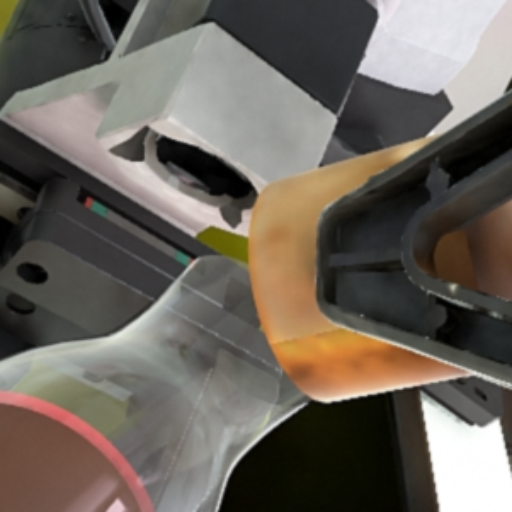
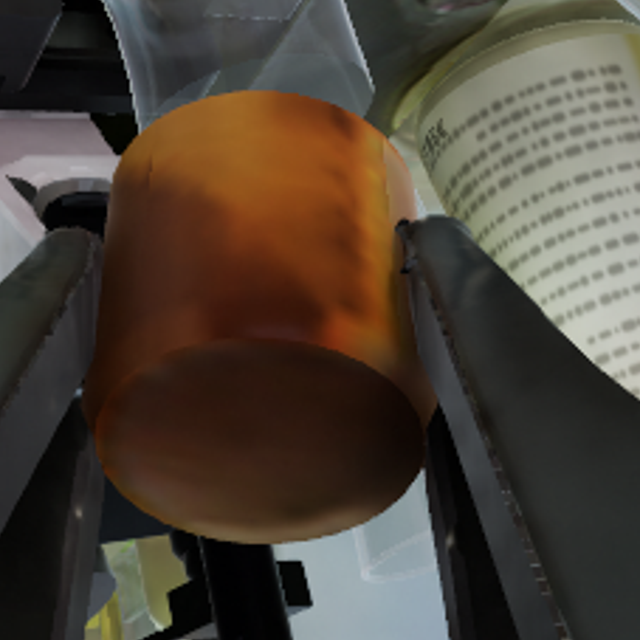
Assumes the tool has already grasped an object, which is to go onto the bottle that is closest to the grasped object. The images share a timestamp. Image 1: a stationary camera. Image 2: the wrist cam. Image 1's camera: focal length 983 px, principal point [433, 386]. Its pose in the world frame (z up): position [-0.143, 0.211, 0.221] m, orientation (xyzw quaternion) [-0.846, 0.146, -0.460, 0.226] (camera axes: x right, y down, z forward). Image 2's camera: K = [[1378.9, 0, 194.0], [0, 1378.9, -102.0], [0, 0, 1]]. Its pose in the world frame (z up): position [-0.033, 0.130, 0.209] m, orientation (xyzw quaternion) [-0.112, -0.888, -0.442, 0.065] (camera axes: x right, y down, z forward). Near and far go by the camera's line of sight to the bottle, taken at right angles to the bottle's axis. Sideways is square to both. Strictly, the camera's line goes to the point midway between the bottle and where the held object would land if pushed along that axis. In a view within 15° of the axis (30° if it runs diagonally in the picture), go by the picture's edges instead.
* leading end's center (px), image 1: [310, 291]
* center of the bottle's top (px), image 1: [256, 329]
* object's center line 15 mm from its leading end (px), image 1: [407, 268]
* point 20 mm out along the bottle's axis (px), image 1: [349, 248]
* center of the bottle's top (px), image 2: [259, 119]
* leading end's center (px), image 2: [261, 207]
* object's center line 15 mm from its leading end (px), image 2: [260, 322]
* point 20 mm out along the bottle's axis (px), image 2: [307, 292]
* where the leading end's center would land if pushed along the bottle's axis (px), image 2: [239, 125]
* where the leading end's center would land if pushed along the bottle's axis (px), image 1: [266, 329]

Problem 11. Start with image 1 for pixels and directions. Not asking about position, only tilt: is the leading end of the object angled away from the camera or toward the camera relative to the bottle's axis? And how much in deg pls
1 degree toward

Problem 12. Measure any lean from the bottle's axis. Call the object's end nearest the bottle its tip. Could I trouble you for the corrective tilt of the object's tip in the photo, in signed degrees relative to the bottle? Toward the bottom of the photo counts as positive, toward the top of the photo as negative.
+24°

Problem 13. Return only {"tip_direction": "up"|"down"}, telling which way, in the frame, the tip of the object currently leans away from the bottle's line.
{"tip_direction": "up"}

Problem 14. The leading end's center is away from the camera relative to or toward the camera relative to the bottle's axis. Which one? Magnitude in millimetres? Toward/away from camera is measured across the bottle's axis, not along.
2.0 mm away

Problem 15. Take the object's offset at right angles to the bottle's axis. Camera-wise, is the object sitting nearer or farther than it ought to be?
farther

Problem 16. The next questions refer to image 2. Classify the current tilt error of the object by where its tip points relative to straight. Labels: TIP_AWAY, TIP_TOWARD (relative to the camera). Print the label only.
TIP_AWAY

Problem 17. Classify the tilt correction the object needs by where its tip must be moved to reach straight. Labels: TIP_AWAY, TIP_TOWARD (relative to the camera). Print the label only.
TIP_TOWARD

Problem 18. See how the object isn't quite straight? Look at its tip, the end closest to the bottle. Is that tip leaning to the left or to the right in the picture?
Right
